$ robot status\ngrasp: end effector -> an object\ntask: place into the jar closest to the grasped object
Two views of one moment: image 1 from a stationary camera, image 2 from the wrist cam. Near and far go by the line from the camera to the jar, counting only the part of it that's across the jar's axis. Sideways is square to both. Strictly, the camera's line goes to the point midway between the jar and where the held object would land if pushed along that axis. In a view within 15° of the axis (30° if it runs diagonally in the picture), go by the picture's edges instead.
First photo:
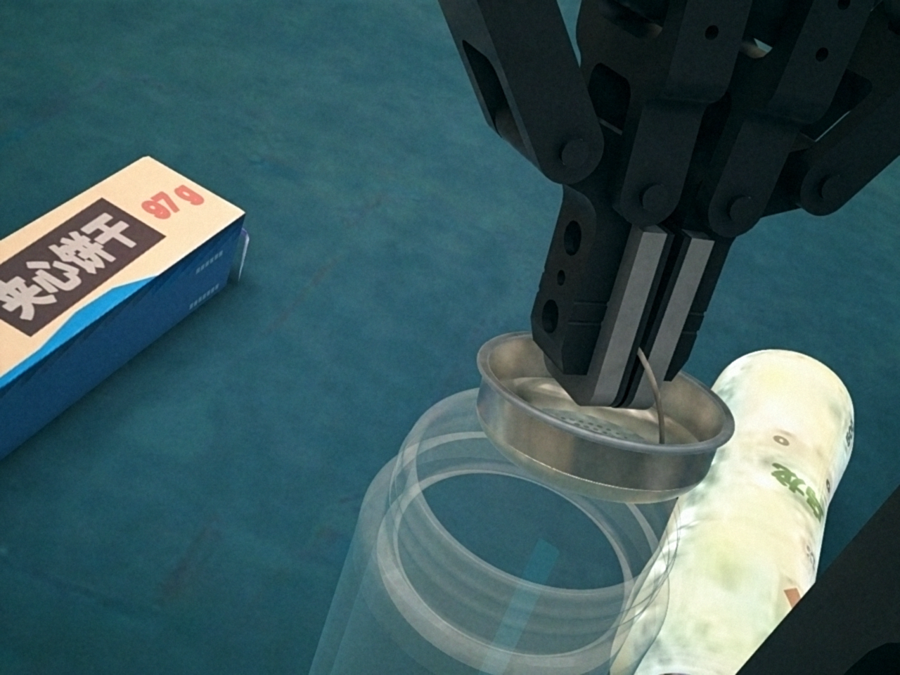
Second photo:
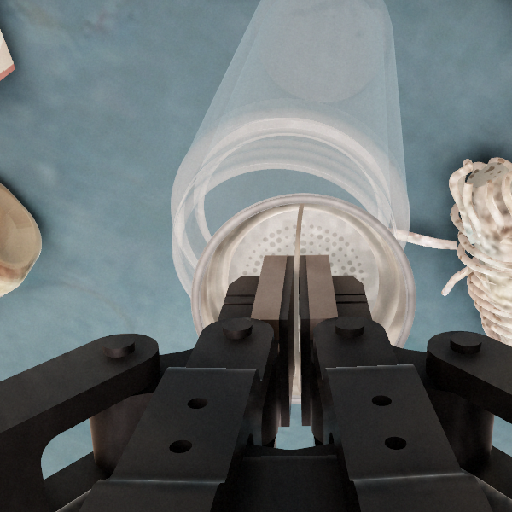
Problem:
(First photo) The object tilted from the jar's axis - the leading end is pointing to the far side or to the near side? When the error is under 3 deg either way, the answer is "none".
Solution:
Near side
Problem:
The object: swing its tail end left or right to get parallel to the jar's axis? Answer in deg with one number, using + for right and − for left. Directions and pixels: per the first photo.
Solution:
6.7
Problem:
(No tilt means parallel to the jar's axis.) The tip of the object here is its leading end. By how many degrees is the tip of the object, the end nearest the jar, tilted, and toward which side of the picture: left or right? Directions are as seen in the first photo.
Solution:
6.7° to the right
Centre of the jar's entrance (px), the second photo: (282, 262)
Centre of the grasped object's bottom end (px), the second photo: (303, 283)
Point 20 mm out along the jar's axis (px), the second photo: (273, 310)
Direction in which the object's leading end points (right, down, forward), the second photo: [-0.03, -0.31, 0.95]
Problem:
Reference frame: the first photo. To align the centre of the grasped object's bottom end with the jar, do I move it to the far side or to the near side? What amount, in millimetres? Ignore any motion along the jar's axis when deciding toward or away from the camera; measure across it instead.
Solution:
3 mm to the near side
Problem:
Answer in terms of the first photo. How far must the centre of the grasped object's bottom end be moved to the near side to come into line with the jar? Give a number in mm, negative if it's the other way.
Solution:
3
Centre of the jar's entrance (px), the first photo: (545, 482)
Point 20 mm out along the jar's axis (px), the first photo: (576, 411)
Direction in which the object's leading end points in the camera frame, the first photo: [-0.23, 0.91, 0.35]
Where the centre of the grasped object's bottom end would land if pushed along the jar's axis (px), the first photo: (572, 482)
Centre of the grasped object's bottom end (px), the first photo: (585, 453)
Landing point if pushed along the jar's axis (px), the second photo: (306, 264)
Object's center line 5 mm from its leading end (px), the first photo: (592, 431)
